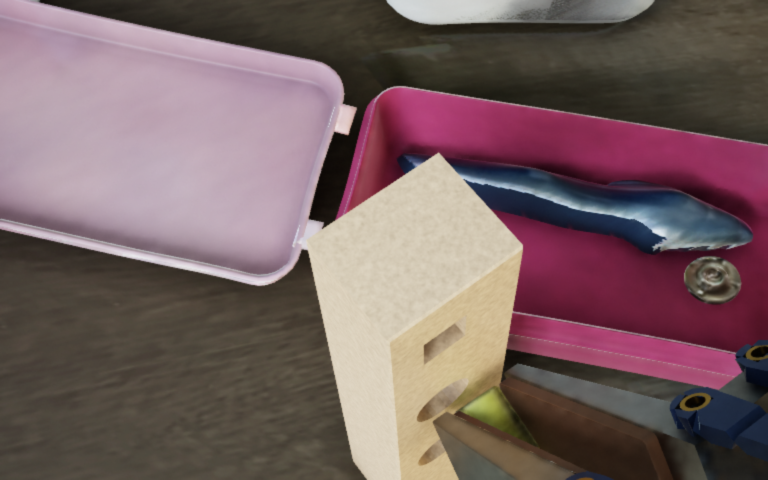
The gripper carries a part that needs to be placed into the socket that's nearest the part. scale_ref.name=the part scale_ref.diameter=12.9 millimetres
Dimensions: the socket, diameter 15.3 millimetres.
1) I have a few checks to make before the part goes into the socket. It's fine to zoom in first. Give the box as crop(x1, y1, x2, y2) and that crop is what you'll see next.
crop(420, 310, 590, 480)
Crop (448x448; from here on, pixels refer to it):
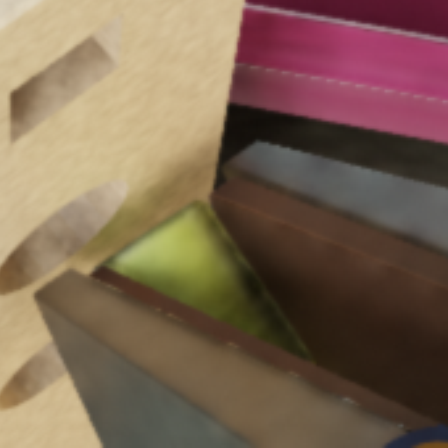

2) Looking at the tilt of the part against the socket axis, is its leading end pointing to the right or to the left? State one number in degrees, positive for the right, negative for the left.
5

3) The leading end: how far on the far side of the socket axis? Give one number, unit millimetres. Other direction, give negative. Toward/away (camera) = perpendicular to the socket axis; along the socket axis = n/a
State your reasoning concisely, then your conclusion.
Leading end at (143, 232), socket at (60, 237)
Gap along the axis ≈ 2.3 mm
Pushed straight in, it lands at (128, 213)
Its miss has a component of 24.9 px further from the camera
Scale that way ≈ 2.8 px/mm
Offset = 24.9 / 2.8 = 8.9 mm
=> 8.9

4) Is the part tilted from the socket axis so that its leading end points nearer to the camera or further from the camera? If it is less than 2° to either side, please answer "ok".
nearer

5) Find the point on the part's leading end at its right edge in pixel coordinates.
(202, 193)

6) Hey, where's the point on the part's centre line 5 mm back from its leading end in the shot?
(175, 279)

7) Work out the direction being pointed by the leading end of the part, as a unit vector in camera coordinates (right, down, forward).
[-0.55, -0.82, 0.15]

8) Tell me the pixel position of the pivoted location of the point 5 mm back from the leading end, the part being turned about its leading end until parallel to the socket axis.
(178, 274)

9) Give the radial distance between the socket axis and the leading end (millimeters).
10.8
